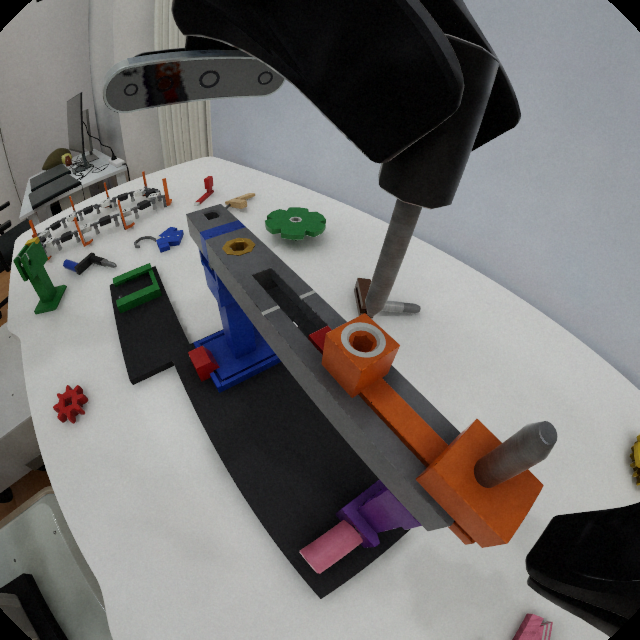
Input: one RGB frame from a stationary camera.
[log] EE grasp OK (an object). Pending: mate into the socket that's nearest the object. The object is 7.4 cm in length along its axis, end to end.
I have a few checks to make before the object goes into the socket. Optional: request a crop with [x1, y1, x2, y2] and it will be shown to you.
[290, 210, 460, 380]
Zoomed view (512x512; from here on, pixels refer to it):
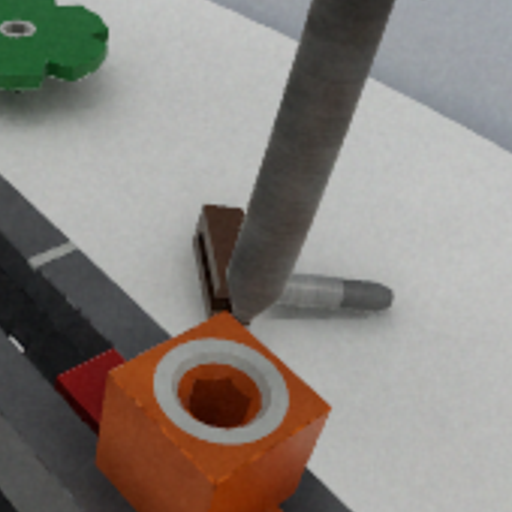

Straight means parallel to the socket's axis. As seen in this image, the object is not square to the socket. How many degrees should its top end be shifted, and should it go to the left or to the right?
3 degrees, to the left

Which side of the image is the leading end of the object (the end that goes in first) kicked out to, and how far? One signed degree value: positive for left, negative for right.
3°

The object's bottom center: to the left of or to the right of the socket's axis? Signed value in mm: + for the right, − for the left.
0.1

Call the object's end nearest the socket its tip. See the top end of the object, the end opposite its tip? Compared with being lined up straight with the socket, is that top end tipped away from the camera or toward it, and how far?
Toward the camera, 2 degrees.

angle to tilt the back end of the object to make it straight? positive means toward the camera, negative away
-2°

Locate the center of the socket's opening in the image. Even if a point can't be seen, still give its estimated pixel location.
(221,388)

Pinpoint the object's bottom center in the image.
(243,315)

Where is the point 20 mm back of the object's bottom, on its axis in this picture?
(300,157)

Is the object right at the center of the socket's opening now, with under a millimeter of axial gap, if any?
no

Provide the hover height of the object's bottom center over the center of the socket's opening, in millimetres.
11.4 mm

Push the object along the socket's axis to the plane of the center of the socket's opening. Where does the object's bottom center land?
(222,388)
